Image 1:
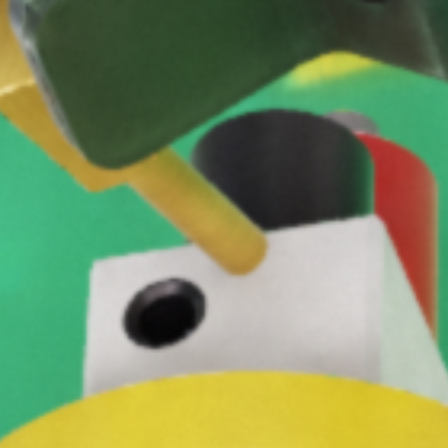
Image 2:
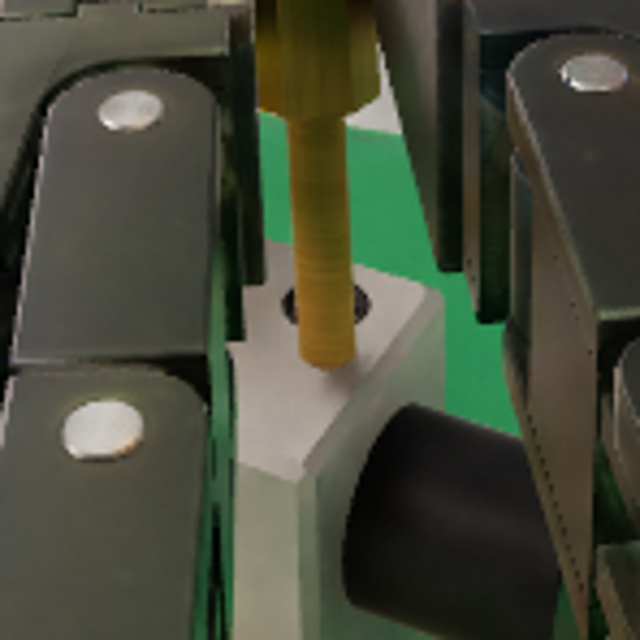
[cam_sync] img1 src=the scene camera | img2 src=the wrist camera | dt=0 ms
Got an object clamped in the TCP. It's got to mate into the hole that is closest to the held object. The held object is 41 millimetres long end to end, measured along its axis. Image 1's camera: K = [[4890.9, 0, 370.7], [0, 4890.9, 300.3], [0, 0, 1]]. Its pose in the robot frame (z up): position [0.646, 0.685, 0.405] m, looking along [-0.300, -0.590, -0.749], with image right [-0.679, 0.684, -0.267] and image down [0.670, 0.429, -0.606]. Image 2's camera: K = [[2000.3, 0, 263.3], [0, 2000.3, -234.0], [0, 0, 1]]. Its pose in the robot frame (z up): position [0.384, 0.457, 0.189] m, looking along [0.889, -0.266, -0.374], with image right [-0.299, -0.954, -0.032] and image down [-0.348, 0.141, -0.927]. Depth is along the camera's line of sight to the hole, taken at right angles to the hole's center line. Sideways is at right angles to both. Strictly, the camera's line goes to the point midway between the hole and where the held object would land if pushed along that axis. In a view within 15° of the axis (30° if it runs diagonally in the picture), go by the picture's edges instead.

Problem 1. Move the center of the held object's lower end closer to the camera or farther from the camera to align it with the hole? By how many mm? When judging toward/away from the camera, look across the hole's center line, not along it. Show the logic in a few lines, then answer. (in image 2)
Image 2: leading end at (328, 361), hole at (326, 304)
Image 1: leading end at (247, 255), hole at (164, 313)
Let g be the gap along the axis, d the offset away from image 2's camera, and s the offset to the right in image 2
s ≈ 0.1 mm
In image 2 it looks -4.7 mm out along the axis: 0.8 g + 0.6 d = -4.7
In image 1 it looks 9.2 mm across the axis (right is positive): -1.0 d - 0.09 s = 9.2
Solving: g = 1.0 mm, d = -9.2 mm
Final answer: farther, 9.2 mm

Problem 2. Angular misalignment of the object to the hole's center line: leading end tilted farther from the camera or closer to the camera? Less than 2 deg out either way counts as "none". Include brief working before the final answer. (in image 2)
If it were straight, the object would be seen about 51° from end-on
It's seen about 66° from end-on
Its upper end leans 66 - 51 = 15° farther from the camera, so its leading end points closer to the camera
Final answer: closer
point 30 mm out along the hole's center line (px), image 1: (60, 103)
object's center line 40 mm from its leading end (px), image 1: (17, 44)
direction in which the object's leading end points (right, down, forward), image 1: [0.47, 0.44, 0.77]
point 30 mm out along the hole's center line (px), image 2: (318, 12)
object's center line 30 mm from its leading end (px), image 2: (310, 21)
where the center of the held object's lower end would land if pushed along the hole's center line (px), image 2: (328, 371)
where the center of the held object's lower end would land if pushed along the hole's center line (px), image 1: (251, 262)

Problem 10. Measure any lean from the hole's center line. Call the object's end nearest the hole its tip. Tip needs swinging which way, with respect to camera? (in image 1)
Toward the camera.

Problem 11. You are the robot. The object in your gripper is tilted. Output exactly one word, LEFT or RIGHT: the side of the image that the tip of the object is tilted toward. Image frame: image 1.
RIGHT
